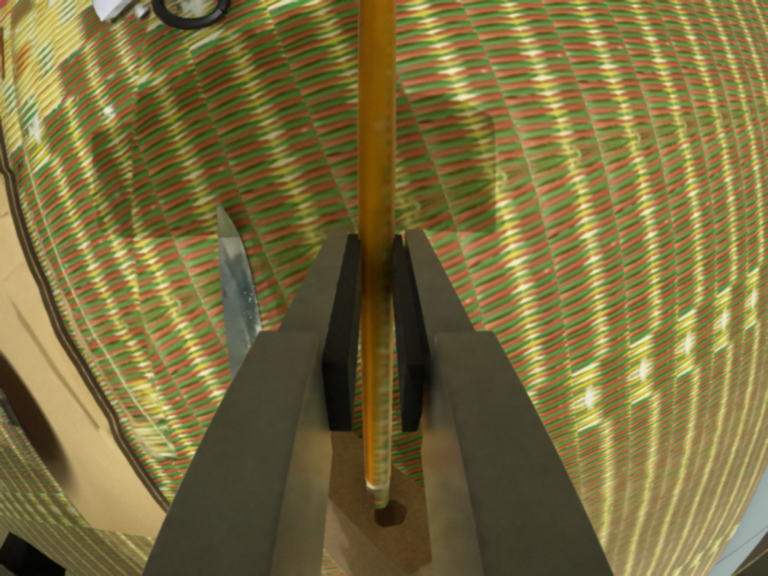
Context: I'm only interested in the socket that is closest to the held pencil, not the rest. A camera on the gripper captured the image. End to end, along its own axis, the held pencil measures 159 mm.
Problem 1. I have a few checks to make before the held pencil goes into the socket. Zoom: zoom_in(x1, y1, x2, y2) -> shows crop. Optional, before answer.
zoom_in(330, 430, 440, 540)
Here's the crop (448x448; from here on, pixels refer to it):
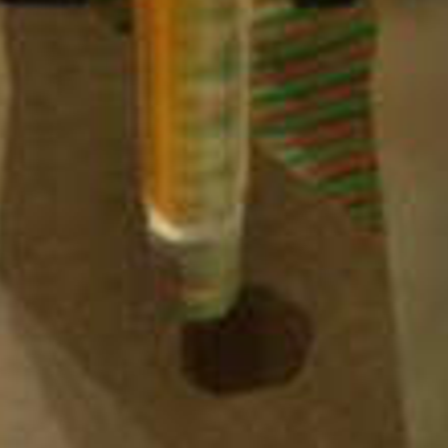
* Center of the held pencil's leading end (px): x=196, y=296
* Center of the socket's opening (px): x=237, y=338
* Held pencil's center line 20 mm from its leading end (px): x=194, y=139
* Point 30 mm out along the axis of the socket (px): x=238, y=86
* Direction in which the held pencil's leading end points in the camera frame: [0.00, 0.94, 0.34]
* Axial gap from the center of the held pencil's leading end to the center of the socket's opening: 6.2 mm
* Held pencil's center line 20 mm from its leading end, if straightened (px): x=192, y=126
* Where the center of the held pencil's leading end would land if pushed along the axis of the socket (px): x=197, y=341
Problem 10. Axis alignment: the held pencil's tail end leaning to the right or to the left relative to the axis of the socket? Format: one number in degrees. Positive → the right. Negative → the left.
0
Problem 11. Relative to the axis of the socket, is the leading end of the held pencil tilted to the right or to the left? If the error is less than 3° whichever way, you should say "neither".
neither
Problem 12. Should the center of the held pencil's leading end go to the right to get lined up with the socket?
Yes
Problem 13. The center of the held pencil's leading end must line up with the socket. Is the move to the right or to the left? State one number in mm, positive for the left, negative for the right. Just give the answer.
-3.4
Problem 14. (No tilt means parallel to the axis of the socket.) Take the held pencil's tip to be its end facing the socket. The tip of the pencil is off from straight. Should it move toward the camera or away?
toward
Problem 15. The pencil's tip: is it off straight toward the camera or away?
Away, by 4°.
